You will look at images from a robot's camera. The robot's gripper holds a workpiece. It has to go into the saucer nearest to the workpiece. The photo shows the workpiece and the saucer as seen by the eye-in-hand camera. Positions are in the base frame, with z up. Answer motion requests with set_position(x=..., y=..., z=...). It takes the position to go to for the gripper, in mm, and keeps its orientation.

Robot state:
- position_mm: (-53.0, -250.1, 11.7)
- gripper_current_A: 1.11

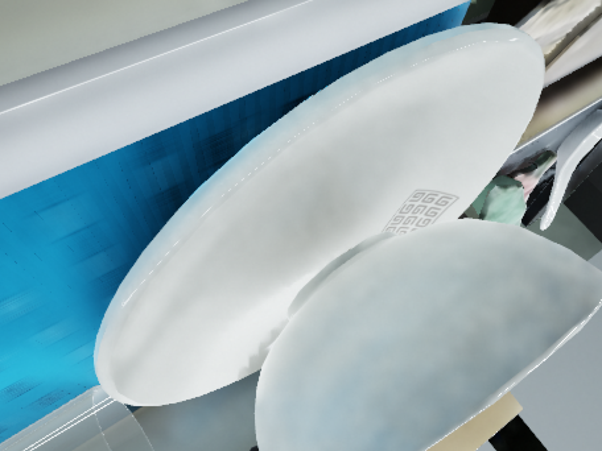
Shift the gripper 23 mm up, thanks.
set_position(x=-53.0, y=-250.1, z=34.7)
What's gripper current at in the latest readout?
1.11 A
